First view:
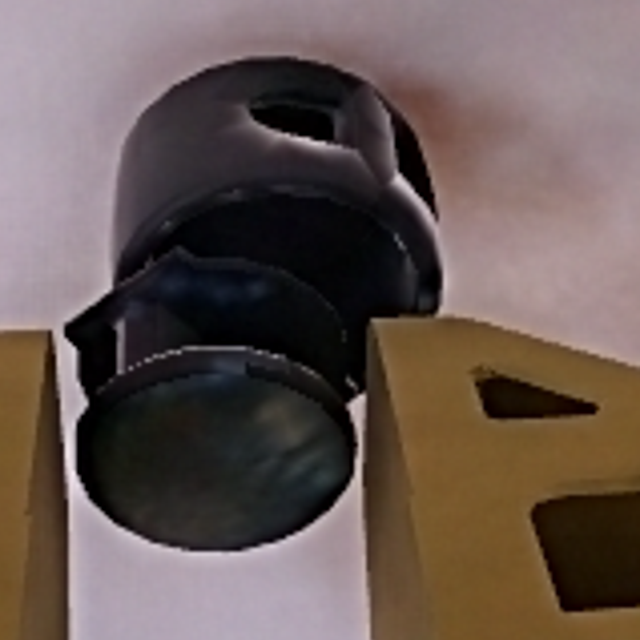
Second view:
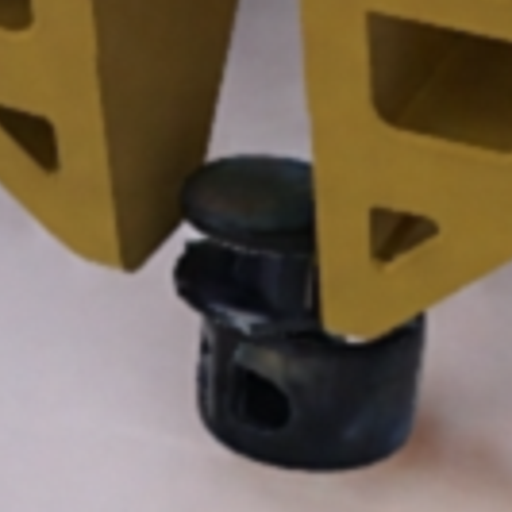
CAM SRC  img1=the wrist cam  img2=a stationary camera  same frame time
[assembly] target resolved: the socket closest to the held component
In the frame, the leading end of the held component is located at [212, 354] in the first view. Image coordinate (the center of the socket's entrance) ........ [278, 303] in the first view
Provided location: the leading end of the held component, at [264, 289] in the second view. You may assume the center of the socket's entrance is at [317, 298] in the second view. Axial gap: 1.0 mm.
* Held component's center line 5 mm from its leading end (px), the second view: [269, 226]
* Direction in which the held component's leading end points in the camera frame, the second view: [-0.13, 0.81, 0.57]
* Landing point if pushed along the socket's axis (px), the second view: [263, 301]
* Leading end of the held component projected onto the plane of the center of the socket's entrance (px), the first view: [211, 341]
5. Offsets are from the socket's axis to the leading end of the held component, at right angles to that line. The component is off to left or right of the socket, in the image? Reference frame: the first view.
Left
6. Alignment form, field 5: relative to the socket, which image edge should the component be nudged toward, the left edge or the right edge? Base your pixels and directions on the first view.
Right edge
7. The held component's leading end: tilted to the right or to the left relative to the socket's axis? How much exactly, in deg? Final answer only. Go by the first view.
0.4 deg left
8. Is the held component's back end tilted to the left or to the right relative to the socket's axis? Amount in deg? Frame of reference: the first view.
0.4 deg right
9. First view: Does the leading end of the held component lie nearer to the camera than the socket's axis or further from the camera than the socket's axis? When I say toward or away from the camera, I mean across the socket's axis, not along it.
Further
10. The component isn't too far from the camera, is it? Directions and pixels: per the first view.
Yes, it is.
